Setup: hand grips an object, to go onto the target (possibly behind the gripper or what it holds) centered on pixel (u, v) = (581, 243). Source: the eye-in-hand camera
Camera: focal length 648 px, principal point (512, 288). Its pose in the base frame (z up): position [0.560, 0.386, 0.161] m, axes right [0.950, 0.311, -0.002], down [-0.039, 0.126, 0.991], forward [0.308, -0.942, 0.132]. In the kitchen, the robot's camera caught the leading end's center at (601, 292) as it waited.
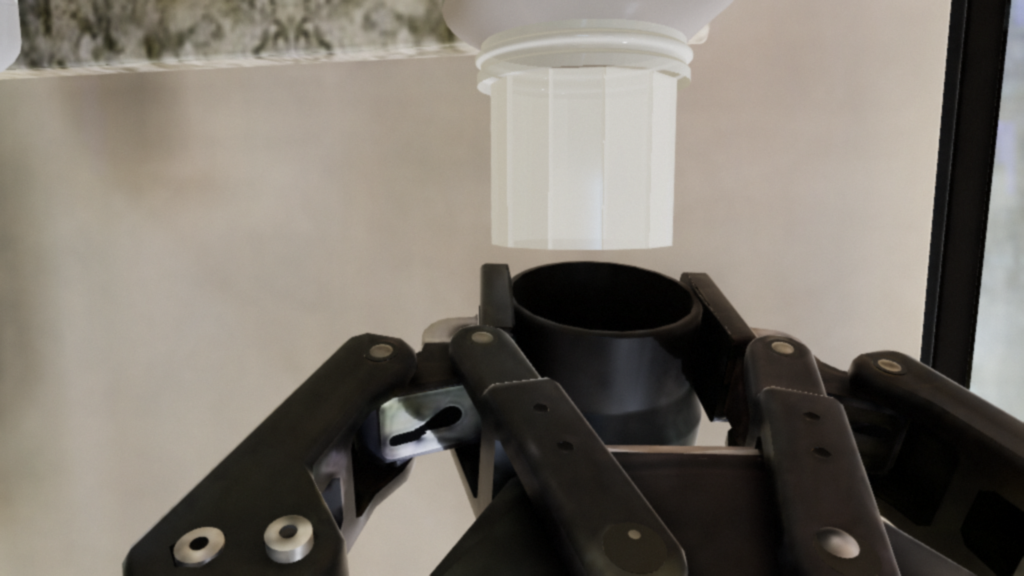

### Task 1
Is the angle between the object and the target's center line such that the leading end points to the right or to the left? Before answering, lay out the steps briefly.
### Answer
Leading end at (601, 292)
30 mm back along its center line: (592, 400)
If it were straight, that would be at (598, 413)
The difference has a component of 6.1 px to the left
At about 4.04 px/mm, that's 6.1 / 4.04 = 1.5 mm
Its back end leans asin(1.5 / 30) = 3° that way, so its leading end points to the right
So: right
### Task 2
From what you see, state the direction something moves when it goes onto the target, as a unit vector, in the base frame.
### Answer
[0.00, 0.00, -1.00]
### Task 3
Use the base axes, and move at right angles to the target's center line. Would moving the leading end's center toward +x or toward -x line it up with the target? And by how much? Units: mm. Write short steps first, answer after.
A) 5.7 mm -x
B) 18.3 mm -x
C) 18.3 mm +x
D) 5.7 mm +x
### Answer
Move to the right ≈ -4.8 mm, along [0.91, 0.42, 0.00]
Move away from the viewer ≈ -3.1 mm, along [0.42, -0.91, 0.00]
x: -4.8 × 0.91 + -3.1 × 0.42 = -5.7 mm
So: A
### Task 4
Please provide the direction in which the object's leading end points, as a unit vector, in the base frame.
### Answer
[-0.06, 0.24, -0.97]
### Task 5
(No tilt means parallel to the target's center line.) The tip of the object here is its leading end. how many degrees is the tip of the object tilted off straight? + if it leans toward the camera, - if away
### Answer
+14°
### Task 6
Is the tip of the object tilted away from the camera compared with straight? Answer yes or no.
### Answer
no
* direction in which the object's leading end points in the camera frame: [0.02, -0.93, -0.37]
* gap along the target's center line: 11.6 mm
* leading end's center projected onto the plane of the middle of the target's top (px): (602, 243)
